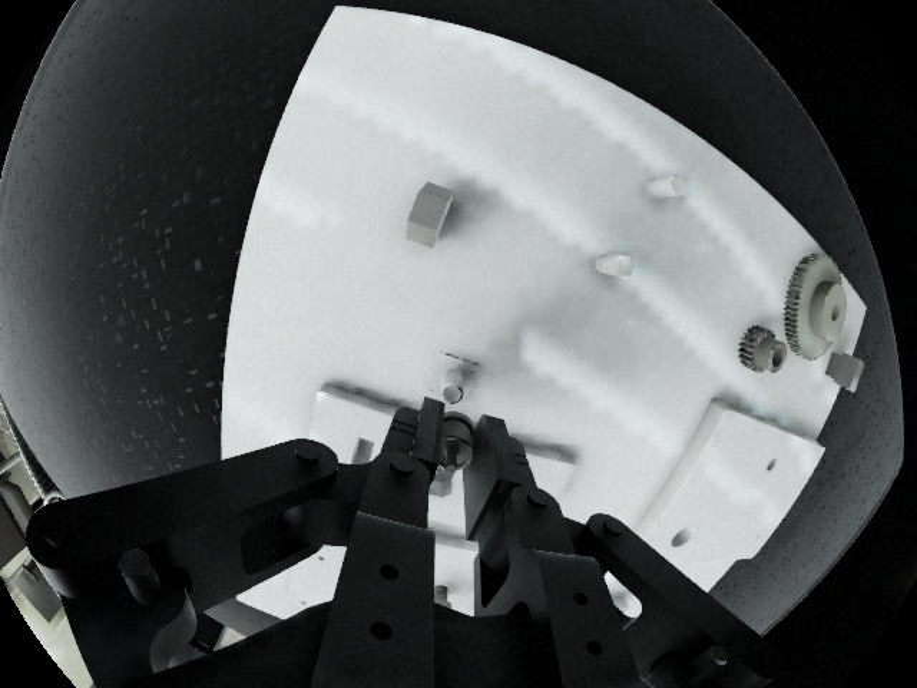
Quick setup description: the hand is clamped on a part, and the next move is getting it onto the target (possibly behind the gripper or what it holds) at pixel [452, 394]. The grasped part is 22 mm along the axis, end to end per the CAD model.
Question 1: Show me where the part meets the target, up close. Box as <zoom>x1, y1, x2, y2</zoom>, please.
<zoom>380, 350, 530, 500</zoom>
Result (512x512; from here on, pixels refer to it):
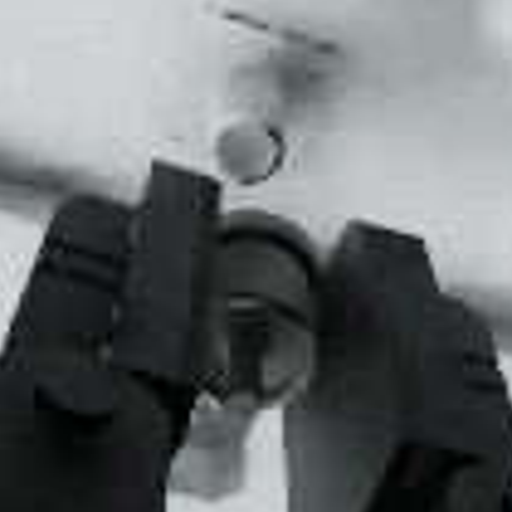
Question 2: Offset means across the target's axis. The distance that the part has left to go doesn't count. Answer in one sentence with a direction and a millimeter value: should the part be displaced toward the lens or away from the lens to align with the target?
It should be displaced 9.4 mm toward the lens.
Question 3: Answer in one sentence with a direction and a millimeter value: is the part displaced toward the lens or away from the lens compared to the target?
It is displaced 9.4 mm away from the lens.
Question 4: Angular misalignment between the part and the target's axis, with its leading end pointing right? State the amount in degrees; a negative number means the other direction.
2
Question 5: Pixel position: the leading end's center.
[249, 270]
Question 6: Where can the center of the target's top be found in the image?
[246, 151]
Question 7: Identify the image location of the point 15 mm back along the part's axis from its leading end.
[245, 357]
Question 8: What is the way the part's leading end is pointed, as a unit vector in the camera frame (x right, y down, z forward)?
[0.01, -0.32, 0.95]
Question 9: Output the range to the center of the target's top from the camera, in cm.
12.7 cm
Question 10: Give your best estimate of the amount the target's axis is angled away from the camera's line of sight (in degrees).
24
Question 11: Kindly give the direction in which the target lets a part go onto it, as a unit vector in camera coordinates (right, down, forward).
[-0.02, -0.27, 0.96]
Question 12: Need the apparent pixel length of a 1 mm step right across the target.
9.5
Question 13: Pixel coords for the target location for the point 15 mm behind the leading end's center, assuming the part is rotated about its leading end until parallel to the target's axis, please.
[250, 350]
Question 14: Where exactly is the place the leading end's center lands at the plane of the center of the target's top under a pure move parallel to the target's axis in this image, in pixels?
[249, 230]
